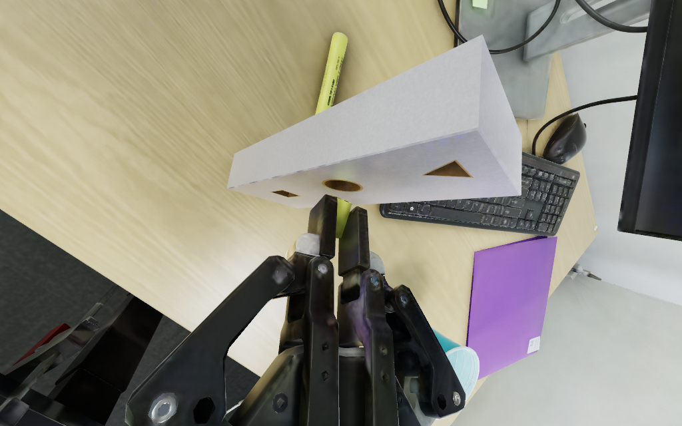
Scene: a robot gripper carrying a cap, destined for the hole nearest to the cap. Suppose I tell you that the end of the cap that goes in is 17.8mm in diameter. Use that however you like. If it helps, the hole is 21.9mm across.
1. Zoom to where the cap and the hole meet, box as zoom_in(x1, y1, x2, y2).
zoom_in(290, 150, 390, 250)
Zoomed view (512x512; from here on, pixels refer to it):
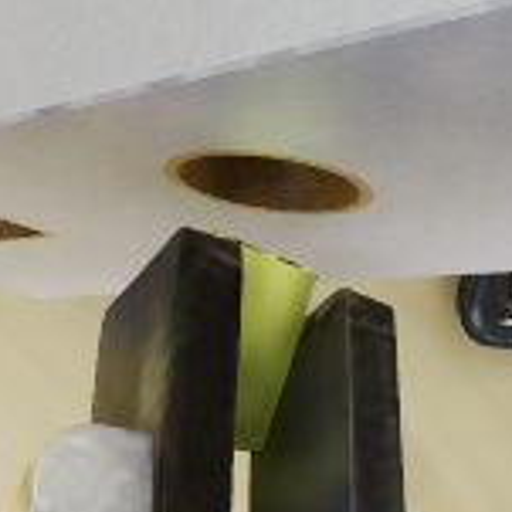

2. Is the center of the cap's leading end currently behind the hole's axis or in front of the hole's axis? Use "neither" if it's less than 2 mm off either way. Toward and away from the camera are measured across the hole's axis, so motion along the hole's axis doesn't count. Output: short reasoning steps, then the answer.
Leading end at x=262, y=251, hole at x=269, y=185
Gap along the axis ≈ 7.0 mm
Pushed straight in, it lands at x=270, y=195
Its miss has a component of 9.8 px away from the viewer
Scale that way ≈ 2.27 px/mm
Offset = 9.8 / 2.27 = 4.3 mm
Answer: Behind

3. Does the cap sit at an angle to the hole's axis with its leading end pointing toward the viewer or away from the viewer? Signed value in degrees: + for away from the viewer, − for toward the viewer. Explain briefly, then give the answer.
If it were straight, the cap would be seen about 77° from end-on
It's seen about 92° from end-on
Its rear end leans 92 - 77 = 15° away from the viewer, so its leading end points toward the viewer
Answer: -15

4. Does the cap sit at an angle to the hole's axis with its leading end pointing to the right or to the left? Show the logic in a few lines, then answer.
Leading end at x=262, y=251
10 mm back along its center line: x=231, y=328
If it were straight, that would be at x=251, y=332
The difference has a component of 20.2 px to the left
At about 8.34 px/mm, that's 20.2 / 8.34 = 2.4 mm
Its rear end leans asin(2.4 / 10) = 14° that way, so its leading end points to the right
Answer: Right

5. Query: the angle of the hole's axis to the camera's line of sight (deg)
74 degrees

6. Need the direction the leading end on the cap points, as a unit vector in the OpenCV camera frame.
[0.37, -0.92, -0.10]

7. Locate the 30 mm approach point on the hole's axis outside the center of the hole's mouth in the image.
x=233, y=438

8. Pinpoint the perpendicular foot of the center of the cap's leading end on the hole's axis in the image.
x=260, y=243

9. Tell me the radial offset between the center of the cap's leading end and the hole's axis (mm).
4.3 mm
